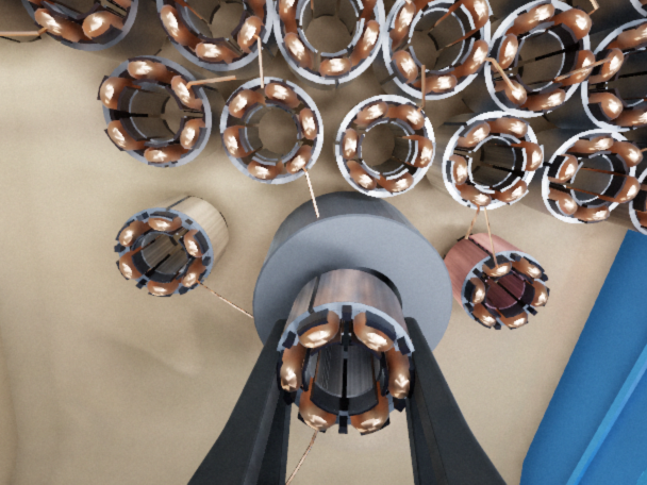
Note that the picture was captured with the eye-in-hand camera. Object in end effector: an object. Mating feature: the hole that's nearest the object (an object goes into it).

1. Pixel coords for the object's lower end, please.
(346, 314)
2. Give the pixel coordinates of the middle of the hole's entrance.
(353, 311)
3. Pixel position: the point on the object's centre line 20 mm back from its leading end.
(345, 348)
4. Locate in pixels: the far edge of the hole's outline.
(360, 351)
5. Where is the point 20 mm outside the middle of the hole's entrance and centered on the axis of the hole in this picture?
(360, 344)
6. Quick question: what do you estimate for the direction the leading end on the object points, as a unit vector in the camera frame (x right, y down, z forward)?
[0.06, -0.24, 0.97]
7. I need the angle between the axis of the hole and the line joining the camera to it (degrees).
33
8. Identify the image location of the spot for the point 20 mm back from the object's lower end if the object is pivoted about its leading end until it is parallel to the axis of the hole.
(352, 352)
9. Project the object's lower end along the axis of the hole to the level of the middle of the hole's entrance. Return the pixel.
(344, 296)
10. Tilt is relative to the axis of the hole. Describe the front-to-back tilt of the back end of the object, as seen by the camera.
Leaning toward the camera
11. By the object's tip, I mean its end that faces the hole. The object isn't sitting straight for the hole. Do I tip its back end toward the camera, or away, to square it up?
Away
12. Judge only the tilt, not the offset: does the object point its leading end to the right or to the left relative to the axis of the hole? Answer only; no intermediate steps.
right
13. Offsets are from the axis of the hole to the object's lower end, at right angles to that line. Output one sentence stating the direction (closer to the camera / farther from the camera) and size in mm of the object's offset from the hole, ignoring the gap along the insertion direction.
The object is 7 mm closer to the camera.
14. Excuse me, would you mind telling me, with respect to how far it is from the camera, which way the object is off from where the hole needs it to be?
Too near the camera
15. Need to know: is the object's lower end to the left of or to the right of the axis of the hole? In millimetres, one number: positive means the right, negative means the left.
-3
